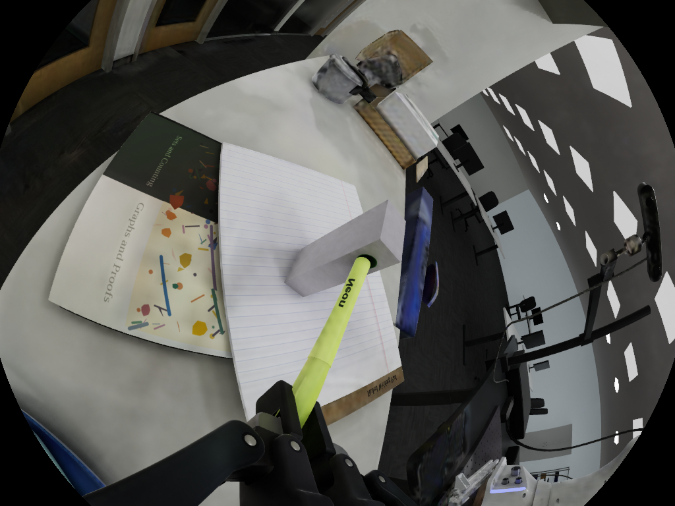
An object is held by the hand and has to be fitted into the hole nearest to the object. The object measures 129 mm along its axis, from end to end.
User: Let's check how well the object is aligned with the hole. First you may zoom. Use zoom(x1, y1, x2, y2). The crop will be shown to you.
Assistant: zoom(310, 220, 410, 320)
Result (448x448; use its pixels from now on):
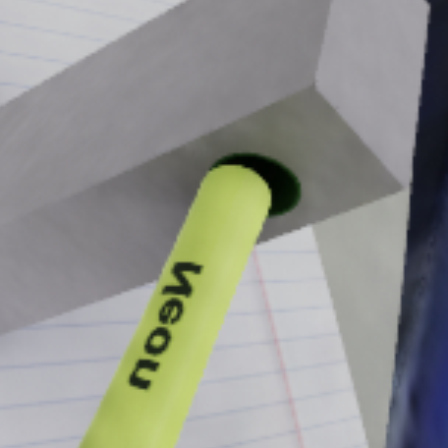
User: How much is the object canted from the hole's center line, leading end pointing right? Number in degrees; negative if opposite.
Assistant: 6
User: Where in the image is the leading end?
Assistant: (240, 184)
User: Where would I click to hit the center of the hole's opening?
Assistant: (254, 186)
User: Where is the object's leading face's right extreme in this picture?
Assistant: (272, 195)
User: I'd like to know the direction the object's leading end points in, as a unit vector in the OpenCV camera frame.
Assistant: [0.37, -0.66, 0.65]
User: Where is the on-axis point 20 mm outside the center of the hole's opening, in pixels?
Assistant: (227, 286)
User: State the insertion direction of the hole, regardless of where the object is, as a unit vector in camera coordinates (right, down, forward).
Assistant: [0.27, -0.70, 0.66]
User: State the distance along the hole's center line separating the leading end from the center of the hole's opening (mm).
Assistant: 2.1 mm
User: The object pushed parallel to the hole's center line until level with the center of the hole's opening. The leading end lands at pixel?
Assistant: (243, 174)
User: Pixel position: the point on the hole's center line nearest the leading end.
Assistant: (251, 196)
